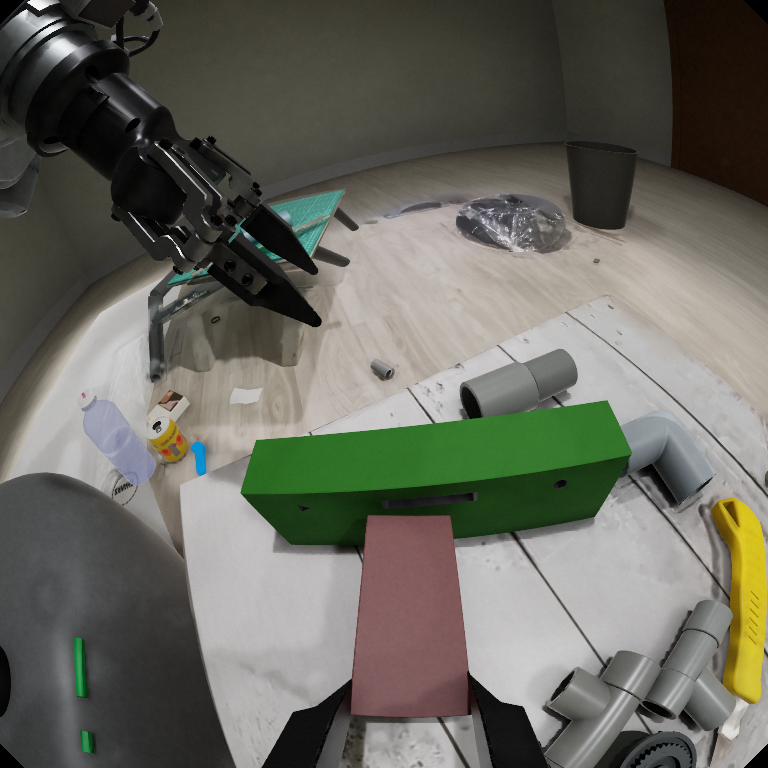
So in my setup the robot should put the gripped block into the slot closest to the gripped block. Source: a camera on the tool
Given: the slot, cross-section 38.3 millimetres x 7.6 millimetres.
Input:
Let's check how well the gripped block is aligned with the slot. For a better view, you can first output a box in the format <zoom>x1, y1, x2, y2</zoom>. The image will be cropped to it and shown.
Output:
<zoom>200, 388, 580, 768</zoom>
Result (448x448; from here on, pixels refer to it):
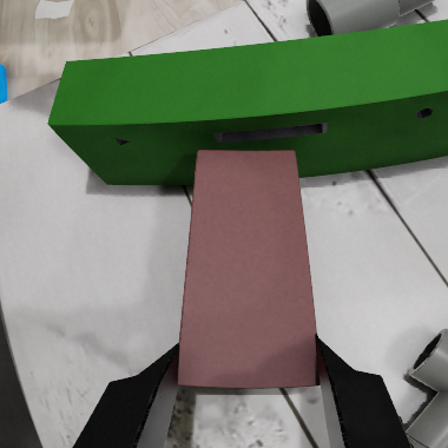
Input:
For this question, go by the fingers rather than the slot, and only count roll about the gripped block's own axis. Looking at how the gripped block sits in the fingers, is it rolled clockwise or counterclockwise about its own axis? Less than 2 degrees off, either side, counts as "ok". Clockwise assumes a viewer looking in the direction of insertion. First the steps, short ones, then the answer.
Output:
Across its leading end, its midline runs from (197, 152) to (294, 154)
Square in the fingers, that would run from (197, 156) to (294, 151)
So it's rolled about 7° clockwise
=> clockwise
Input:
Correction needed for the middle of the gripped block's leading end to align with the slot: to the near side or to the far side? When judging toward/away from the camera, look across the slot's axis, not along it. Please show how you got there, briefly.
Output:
Leading end at (246, 154), slot at (270, 133)
Gap along the axis ≈ 5.7 mm
Pushed straight in, it lands at (245, 140)
Its miss has a component of 6.0 px to the far side
Scale that way ≈ 1.22 px/mm
Offset = 6.0 / 1.22 = 4.9 mm
=> near side
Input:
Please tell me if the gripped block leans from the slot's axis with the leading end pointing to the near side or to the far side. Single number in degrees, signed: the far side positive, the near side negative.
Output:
5
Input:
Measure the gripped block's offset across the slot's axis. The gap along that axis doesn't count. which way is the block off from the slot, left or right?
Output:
left
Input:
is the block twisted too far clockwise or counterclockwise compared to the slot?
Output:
clockwise
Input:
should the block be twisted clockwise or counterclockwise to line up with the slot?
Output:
counterclockwise
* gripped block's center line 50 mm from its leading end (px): (247, 285)
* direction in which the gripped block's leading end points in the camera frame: [0.02, -0.62, 0.78]
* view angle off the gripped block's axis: 60 degrees
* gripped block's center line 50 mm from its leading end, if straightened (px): (246, 287)
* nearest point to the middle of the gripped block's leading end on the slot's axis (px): (271, 147)
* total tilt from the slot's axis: 5 degrees
